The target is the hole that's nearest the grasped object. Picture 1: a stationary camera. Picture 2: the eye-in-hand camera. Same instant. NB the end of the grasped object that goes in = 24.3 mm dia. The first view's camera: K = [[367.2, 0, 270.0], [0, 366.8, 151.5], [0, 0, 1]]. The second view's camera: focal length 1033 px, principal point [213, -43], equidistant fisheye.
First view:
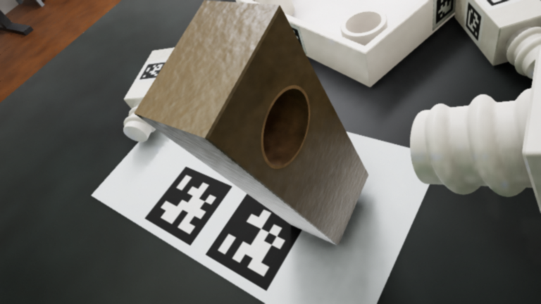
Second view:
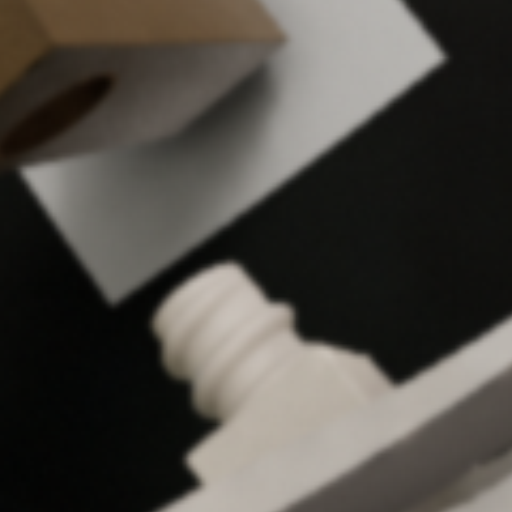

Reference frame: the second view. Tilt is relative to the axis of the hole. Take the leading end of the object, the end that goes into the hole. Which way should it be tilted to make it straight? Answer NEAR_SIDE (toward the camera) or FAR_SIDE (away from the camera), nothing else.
NEAR_SIDE

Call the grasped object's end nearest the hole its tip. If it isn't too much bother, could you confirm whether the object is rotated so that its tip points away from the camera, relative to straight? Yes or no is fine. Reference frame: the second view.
Yes

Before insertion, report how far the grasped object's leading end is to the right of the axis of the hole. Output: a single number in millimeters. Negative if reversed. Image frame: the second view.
2.1

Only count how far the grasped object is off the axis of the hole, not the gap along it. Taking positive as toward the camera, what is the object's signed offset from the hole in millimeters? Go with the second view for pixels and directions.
+4.9 mm

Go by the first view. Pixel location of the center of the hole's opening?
[287, 128]

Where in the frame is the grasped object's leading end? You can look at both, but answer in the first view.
[425, 147]

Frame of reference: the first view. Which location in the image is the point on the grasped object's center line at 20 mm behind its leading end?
[513, 144]

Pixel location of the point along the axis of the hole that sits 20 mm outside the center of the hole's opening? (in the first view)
[340, 142]

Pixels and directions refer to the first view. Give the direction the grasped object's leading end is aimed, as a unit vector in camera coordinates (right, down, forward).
[-0.71, 0.03, 0.71]

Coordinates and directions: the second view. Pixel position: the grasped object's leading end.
[196, 299]

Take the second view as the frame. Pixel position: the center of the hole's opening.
[56, 117]

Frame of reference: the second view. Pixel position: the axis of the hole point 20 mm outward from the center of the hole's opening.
[113, 201]

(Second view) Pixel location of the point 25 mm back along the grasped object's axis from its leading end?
[278, 402]

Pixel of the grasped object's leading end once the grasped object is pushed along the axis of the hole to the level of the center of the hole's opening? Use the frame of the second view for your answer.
[61, 106]

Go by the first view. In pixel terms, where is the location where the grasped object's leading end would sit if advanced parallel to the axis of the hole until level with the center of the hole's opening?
[288, 112]

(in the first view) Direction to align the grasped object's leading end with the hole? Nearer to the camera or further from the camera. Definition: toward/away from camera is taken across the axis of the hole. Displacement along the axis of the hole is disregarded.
further

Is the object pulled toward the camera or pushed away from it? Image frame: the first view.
pulled

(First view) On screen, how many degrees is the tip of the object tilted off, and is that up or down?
16°, down

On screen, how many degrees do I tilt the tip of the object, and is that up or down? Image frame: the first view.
16°, up
